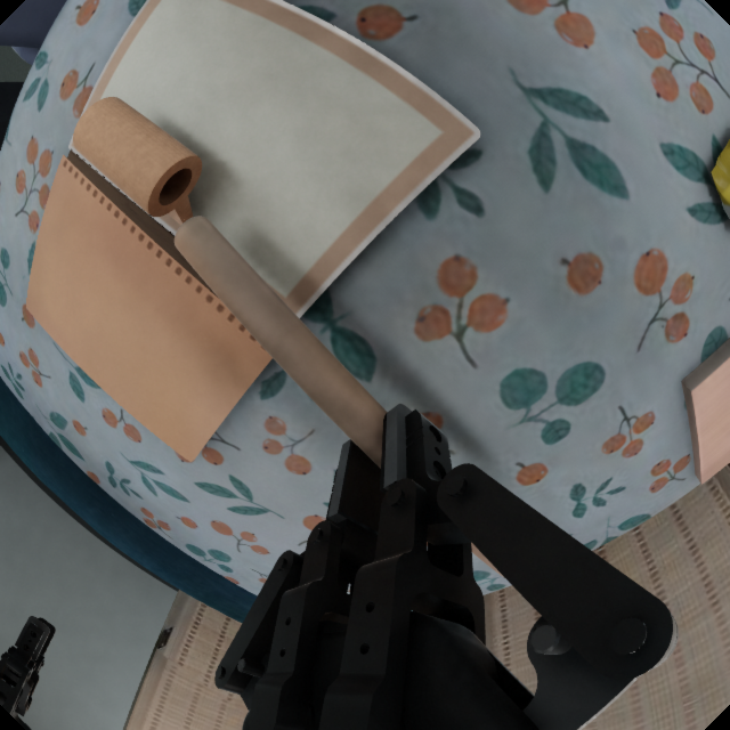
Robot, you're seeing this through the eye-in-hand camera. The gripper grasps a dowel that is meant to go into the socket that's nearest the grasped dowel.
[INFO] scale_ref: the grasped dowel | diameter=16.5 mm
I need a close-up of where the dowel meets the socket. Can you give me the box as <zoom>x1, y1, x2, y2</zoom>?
<zoom>80, 90, 360, 370</zoom>
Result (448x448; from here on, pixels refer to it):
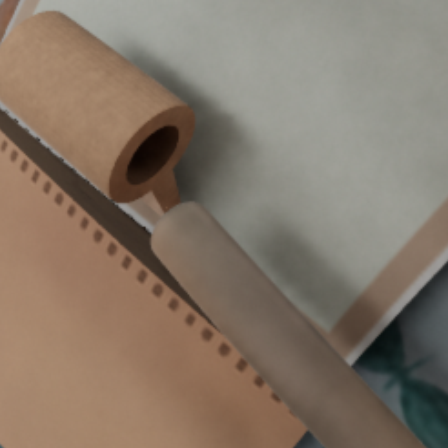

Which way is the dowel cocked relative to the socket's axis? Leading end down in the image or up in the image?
Up

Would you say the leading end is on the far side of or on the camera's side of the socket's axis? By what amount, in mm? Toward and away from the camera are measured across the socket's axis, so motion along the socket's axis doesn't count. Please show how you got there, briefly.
Leading end at (170, 219), socket at (153, 155)
Gap along the axis ≈ 18.6 mm
Pushed straight in, it lands at (123, 179)
Its miss has a component of 7.8 px towards the camera
Scale that way ≈ 1.72 px/mm
Offset = 7.8 / 1.72 = 4.5 mm
So: Camera's side, 4.5 mm

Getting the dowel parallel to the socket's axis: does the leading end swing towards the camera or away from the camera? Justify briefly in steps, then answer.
If it were straight, the dowel would be seen about 67° from end-on
It's seen about 59° from end-on
Its rear end leans 67 - 59 = 8° towards the camera, so its leading end points away from the camera
So: Towards

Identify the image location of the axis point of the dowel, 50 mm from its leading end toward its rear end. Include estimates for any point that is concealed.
(297, 363)

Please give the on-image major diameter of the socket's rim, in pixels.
73 px

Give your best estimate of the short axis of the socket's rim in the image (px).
31 px

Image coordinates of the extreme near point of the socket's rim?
(141, 143)
